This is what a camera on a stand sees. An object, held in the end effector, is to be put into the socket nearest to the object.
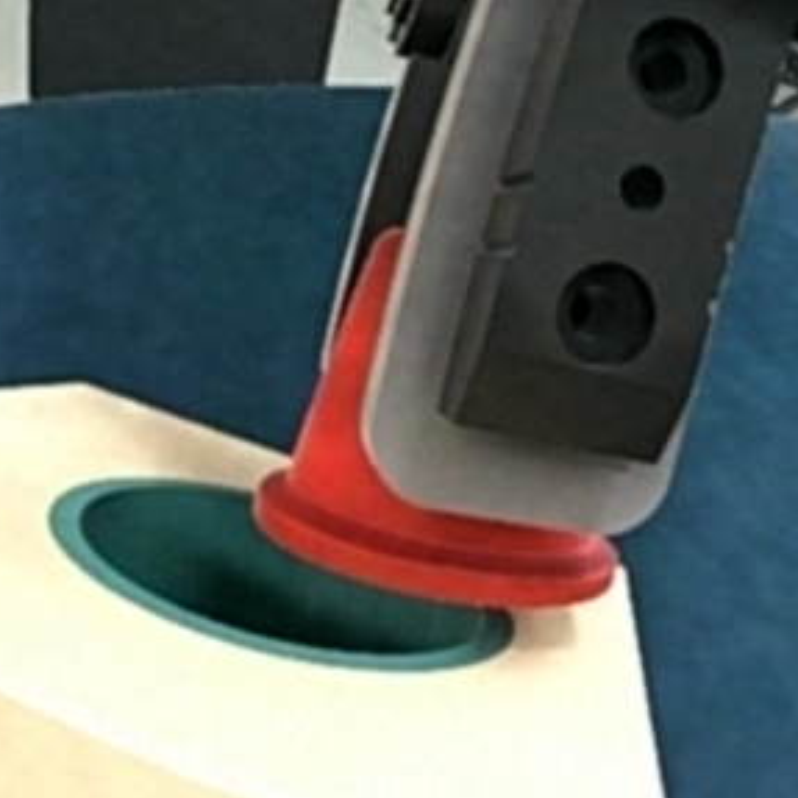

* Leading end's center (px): (434, 540)
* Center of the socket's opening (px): (284, 558)
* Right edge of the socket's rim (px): (485, 614)
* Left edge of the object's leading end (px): (256, 504)
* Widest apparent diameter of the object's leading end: 366 px
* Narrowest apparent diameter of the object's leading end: 96 px
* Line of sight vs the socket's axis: 73°
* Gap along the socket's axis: 5 mm
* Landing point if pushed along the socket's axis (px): (420, 587)
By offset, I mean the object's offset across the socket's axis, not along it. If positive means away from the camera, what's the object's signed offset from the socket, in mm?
+3 mm
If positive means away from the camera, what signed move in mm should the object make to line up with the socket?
-3 mm
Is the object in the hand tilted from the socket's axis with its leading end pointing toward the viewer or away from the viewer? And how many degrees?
Away, 1°
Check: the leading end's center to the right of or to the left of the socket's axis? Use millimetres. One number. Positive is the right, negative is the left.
+13
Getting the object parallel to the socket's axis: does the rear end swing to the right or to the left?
Right
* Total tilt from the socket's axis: 5°
